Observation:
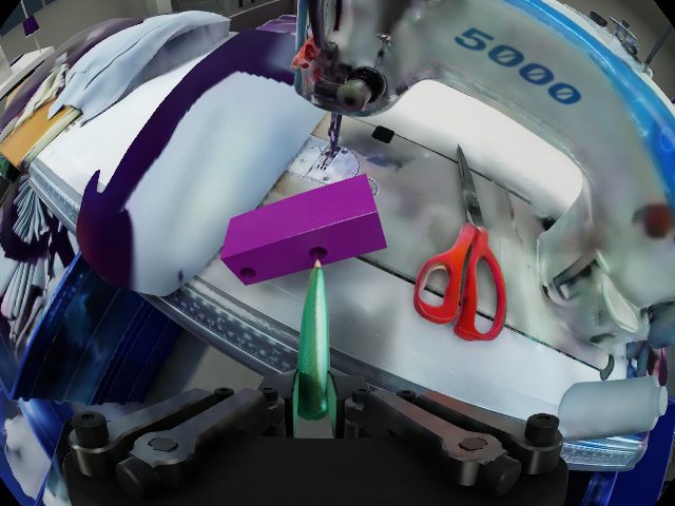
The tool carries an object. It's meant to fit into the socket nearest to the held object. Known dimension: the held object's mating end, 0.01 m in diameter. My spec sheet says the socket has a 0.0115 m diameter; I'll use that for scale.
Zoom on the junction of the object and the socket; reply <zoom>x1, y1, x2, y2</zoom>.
<zoom>260, 210, 370, 320</zoom>
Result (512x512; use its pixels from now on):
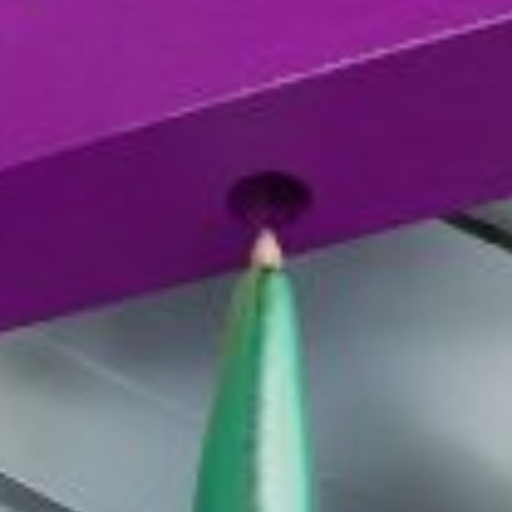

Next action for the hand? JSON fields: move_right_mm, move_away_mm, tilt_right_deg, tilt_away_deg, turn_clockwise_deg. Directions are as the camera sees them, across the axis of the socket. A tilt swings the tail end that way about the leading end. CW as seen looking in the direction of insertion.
{"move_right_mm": 0.5, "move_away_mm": -3.7, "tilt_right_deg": 5, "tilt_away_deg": -7, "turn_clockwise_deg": 0}

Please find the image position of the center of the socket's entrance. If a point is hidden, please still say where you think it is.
(268, 201)

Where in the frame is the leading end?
(267, 231)

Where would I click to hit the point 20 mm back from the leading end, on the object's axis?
(261, 362)

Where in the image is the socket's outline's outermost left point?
(225, 203)

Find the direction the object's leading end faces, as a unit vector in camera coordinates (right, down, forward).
[0.00, -0.82, 0.57]

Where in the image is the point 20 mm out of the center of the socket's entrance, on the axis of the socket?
(275, 320)

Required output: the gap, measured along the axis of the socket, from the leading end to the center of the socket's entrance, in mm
2.1

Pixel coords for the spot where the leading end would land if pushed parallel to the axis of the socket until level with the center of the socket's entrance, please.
(266, 219)

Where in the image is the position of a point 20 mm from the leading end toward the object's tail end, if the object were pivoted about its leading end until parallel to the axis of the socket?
(273, 351)
